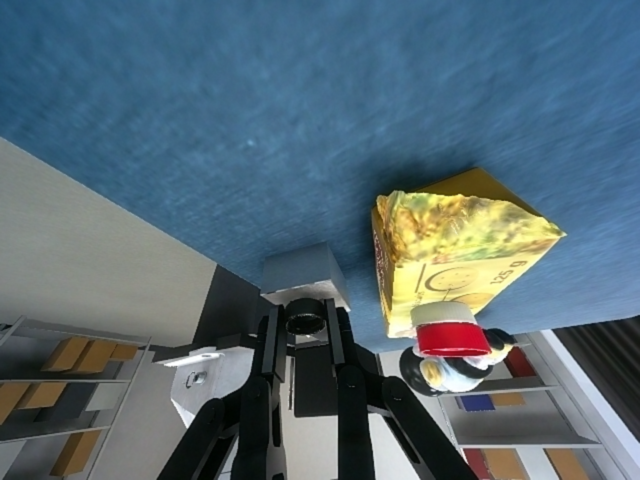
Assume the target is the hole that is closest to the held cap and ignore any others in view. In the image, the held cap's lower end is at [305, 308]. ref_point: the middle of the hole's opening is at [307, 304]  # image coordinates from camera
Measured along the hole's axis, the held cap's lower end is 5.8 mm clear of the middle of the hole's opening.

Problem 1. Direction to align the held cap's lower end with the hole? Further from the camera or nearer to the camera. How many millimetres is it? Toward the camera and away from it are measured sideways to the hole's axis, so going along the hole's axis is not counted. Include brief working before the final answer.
Leading end at [305, 308], hole at [307, 304]
Gap along the axis ≈ 5.8 mm
Pushed straight in, it lands at [304, 299]
Its miss has a component of 4.5 px nearer to the camera
Scale that way ≈ 0.53 px/mm
Offset = 4.5 / 0.53 = 8.5 mm
Answer: Further, 8.5 mm

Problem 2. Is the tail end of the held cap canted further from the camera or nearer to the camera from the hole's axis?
Nearer
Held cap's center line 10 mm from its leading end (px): [305, 322]
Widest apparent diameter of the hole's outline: 39 px
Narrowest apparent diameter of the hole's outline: 14 px
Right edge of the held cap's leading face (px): [324, 307]
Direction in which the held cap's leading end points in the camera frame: [-0.08, -0.63, 0.77]
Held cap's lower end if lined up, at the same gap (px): [308, 312]
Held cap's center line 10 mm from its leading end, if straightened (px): [305, 324]
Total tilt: 12 degrees
